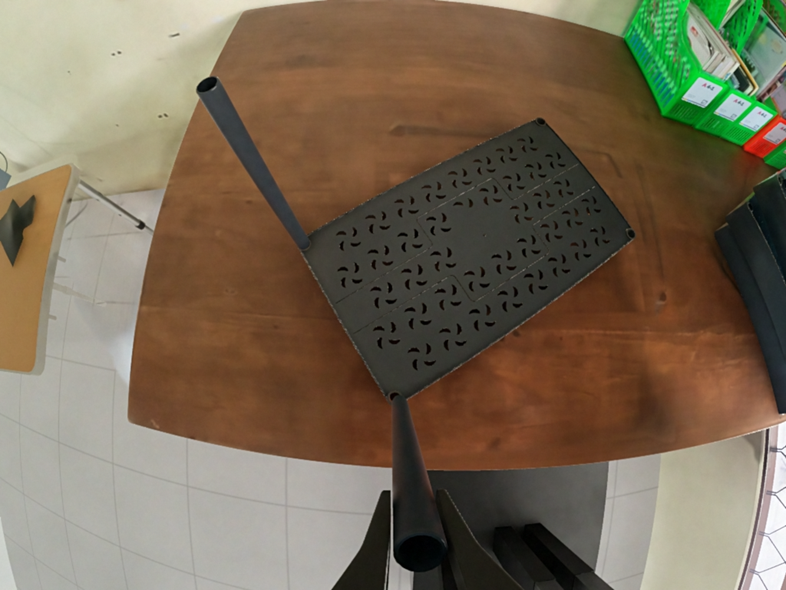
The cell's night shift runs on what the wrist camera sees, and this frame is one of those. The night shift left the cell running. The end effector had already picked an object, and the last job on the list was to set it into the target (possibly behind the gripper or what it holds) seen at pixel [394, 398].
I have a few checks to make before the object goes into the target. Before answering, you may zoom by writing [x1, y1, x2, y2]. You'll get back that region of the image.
[360, 340, 460, 440]
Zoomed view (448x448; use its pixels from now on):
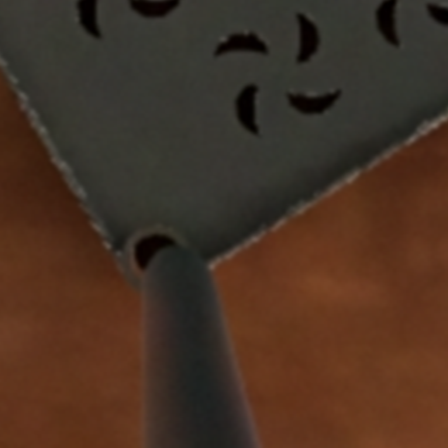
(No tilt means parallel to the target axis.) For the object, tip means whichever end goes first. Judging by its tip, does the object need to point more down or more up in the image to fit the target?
down
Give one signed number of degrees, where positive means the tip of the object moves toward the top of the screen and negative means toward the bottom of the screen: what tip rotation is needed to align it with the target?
-7
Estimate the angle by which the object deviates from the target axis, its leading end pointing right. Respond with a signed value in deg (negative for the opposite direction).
-1
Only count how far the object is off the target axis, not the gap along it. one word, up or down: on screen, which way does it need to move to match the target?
up
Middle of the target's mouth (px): (156, 260)
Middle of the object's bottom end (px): (175, 272)
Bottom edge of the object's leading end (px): (175, 299)
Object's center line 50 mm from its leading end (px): (181, 314)
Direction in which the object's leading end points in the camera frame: [-0.01, 0.12, 0.99]
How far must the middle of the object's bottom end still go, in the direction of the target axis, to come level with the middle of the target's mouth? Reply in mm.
Unclear from nearly end-on: about 0 to 21 mm. A side view would help.
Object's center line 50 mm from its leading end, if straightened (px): (176, 283)
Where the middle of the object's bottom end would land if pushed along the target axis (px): (175, 269)
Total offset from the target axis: 5.0 mm
